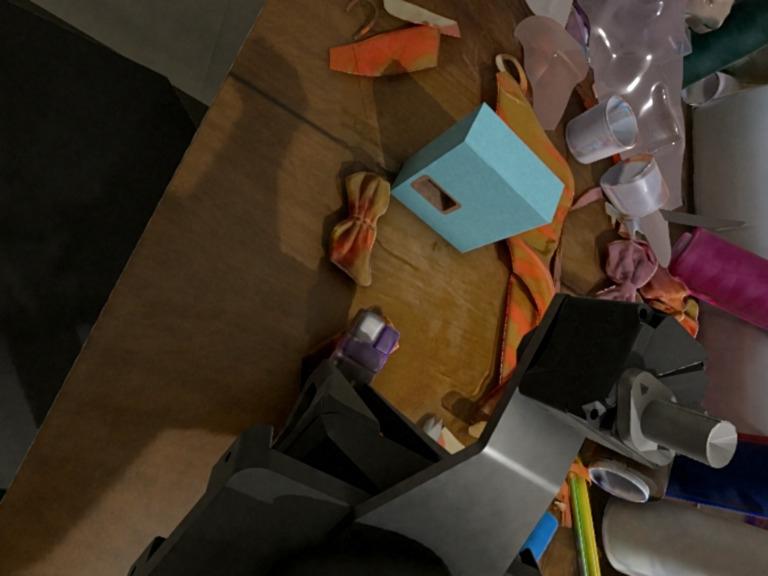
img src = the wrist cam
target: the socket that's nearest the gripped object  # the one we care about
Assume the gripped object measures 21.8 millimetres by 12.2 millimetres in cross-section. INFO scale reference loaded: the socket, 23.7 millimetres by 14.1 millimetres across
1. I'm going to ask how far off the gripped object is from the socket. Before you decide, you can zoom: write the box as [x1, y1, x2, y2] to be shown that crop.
[250, 90, 590, 430]
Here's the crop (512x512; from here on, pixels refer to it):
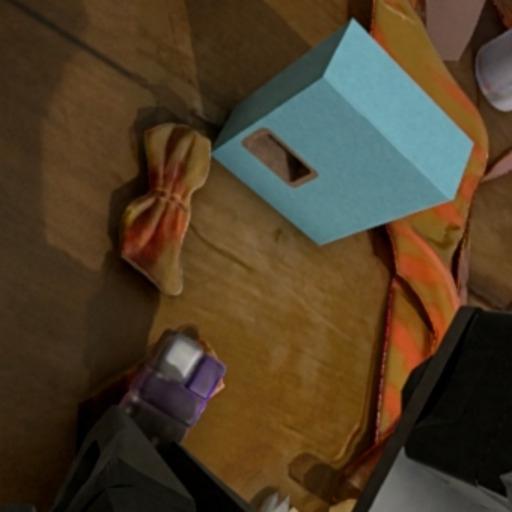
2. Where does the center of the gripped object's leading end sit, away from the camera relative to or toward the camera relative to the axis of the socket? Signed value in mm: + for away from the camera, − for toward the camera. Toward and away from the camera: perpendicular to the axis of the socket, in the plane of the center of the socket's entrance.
-6
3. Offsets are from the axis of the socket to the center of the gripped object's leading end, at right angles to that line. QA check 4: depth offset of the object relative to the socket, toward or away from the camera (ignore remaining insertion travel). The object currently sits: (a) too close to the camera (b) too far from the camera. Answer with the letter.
a
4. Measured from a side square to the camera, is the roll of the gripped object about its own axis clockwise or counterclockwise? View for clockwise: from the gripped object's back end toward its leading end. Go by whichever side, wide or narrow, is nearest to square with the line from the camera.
clockwise
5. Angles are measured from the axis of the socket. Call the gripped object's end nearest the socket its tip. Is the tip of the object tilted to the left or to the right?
The tip is tilted to the right.
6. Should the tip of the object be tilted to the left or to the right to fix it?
The tip should be tilted to the left.
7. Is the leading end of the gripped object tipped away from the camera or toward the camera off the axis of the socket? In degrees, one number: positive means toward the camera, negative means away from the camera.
16
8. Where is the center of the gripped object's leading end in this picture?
(197, 344)
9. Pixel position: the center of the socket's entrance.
(279, 158)
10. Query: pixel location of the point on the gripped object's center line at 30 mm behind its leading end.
(147, 426)
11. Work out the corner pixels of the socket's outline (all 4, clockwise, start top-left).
(246, 145), (267, 131), (313, 172), (290, 183)
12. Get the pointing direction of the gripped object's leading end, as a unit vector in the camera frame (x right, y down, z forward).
[0.52, -0.84, 0.12]
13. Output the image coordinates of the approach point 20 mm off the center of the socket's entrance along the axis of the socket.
(258, 199)
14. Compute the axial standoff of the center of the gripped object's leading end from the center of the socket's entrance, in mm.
83 mm
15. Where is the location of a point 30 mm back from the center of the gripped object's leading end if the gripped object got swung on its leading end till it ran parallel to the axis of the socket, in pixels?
(155, 429)
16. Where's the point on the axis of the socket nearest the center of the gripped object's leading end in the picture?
(184, 344)
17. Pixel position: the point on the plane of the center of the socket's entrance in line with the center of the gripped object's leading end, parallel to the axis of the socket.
(293, 153)
